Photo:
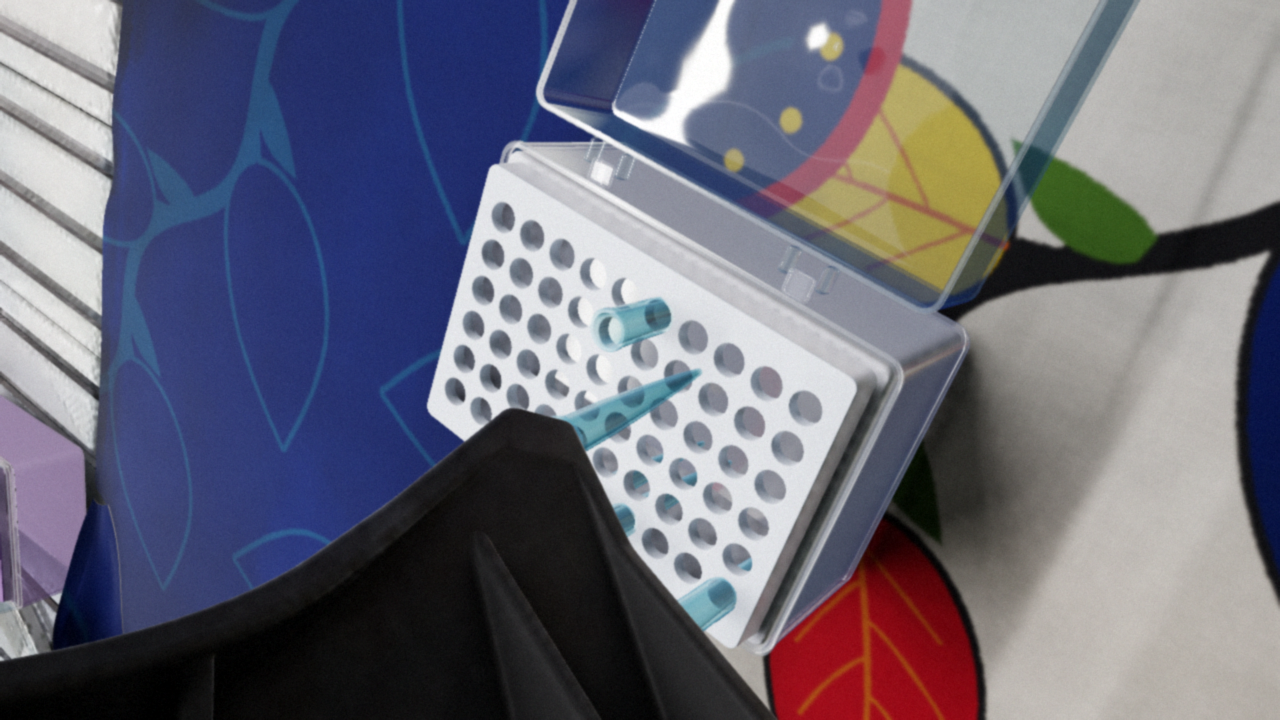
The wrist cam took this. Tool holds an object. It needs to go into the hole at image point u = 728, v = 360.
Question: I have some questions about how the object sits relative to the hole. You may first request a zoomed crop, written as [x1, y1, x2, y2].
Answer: [560, 210, 820, 470]
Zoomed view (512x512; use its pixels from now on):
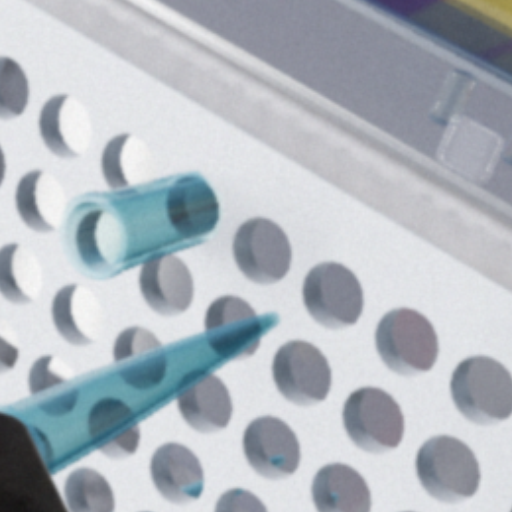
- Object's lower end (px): (273, 318)
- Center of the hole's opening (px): (332, 296)
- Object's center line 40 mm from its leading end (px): (76, 417)
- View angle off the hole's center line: 34°
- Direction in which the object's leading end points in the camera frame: [0.48, -0.21, 0.85]
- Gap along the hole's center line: 20.3 mm
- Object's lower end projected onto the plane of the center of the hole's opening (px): (372, 282)

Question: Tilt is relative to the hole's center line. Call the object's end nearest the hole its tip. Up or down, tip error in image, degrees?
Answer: Up 3°

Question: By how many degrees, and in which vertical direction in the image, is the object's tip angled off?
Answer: 3° up

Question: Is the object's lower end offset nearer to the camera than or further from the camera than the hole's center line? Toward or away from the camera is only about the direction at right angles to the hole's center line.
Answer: Nearer

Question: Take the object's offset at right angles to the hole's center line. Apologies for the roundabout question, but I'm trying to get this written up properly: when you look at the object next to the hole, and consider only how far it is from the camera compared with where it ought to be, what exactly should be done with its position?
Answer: Move it farther from the camera

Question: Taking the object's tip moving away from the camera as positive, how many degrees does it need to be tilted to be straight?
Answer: -7°

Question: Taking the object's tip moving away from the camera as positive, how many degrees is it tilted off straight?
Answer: 7°
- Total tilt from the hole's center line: 7°
